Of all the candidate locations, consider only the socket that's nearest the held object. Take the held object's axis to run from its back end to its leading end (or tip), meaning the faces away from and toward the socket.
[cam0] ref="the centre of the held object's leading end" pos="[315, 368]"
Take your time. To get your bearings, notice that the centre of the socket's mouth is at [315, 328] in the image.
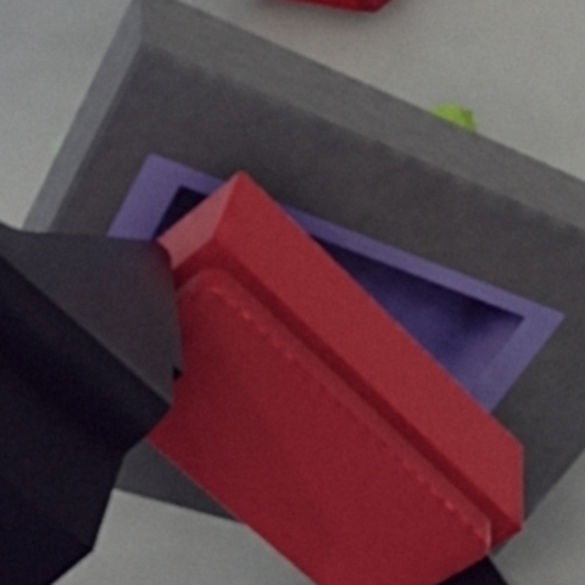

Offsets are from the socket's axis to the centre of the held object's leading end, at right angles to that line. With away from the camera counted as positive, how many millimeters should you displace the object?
3.5 mm
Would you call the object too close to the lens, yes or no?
Yes
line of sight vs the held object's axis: 37 deg
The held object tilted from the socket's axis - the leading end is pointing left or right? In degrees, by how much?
right, 14 deg
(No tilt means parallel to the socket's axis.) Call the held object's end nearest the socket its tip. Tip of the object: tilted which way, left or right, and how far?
14° to the right
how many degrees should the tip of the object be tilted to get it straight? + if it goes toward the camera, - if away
+7°
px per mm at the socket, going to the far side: 4.7
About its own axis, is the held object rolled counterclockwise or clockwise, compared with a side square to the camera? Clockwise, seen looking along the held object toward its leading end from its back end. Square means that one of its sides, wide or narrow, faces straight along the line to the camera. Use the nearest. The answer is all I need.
clockwise
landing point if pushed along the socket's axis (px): [304, 313]
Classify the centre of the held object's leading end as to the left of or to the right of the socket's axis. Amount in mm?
left, 1.3 mm
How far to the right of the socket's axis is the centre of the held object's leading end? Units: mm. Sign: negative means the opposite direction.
-1.3
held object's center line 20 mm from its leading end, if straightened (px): [332, 458]
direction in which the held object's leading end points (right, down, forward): [0.11, -0.52, 0.85]
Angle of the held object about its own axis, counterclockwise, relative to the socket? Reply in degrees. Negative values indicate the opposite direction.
-18
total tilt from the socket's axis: 16 deg
